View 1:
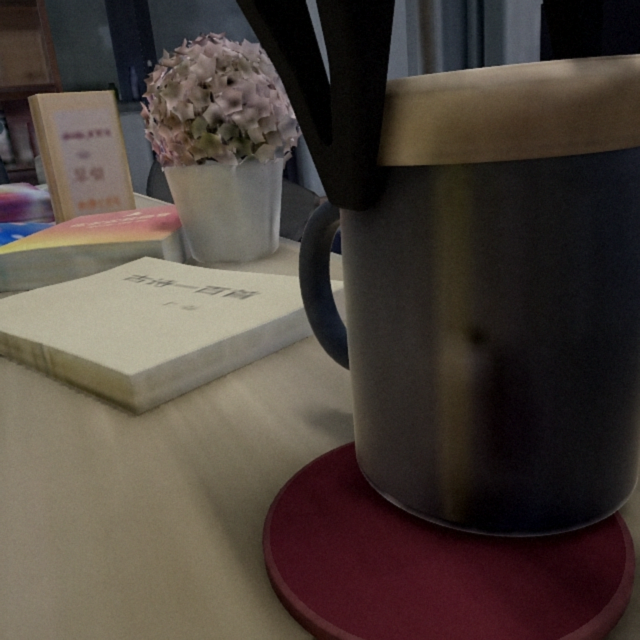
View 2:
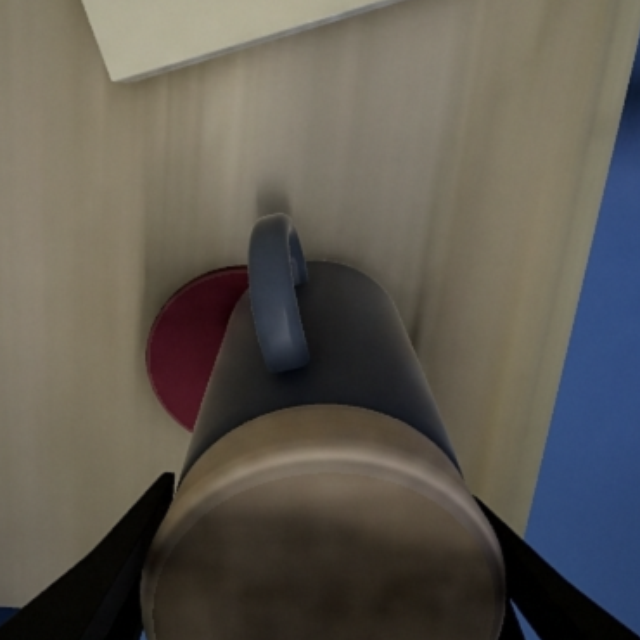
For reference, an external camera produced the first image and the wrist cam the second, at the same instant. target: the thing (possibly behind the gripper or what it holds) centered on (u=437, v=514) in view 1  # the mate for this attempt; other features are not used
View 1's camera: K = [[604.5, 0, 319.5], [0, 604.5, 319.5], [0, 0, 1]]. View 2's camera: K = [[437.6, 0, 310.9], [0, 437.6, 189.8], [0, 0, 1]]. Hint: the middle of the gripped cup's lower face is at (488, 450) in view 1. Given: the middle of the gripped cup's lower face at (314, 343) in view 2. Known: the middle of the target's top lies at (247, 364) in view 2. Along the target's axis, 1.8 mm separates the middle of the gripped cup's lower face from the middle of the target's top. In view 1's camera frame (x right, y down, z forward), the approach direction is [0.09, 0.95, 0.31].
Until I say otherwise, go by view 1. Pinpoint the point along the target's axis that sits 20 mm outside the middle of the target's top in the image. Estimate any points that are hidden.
(435, 447)
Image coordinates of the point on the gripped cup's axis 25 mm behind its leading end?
(488, 375)
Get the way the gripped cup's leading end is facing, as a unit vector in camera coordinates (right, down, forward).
[0.09, 0.95, 0.31]
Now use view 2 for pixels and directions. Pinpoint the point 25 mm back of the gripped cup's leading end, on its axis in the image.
(316, 378)
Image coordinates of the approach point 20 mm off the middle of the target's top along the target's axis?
(240, 392)
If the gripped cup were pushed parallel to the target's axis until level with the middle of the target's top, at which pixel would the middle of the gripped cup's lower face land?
(314, 341)
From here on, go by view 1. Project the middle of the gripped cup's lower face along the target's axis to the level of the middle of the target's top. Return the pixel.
(488, 456)
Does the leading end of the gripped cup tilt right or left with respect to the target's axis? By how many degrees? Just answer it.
0°
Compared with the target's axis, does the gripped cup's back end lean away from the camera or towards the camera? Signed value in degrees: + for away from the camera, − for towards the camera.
0
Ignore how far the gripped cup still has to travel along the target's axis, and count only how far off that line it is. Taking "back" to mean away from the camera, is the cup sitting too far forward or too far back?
too far back
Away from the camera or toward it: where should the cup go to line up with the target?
Toward it
